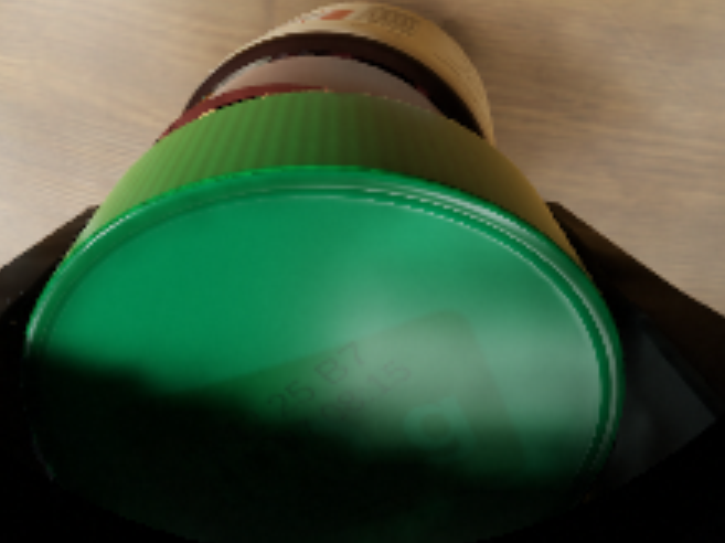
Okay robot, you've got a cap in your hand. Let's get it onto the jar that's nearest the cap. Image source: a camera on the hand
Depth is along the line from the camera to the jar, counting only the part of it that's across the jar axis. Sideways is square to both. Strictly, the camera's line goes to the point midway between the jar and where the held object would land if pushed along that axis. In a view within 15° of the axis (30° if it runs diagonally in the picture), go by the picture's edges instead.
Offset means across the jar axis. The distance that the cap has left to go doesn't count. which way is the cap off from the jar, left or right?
right
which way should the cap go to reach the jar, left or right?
left
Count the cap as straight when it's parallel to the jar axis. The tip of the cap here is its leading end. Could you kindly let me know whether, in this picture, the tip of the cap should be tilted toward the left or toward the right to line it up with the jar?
The tip should be tilted toward the right.
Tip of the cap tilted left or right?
Left
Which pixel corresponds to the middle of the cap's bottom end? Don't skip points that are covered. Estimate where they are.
[324, 329]
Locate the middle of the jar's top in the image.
[294, 259]
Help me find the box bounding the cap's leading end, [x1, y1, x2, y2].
[82, 90, 567, 491]
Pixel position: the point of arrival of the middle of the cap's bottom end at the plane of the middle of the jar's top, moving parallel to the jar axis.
[348, 265]
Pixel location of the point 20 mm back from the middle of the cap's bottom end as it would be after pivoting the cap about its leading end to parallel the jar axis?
[288, 423]
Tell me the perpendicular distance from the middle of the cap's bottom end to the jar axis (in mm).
9 mm
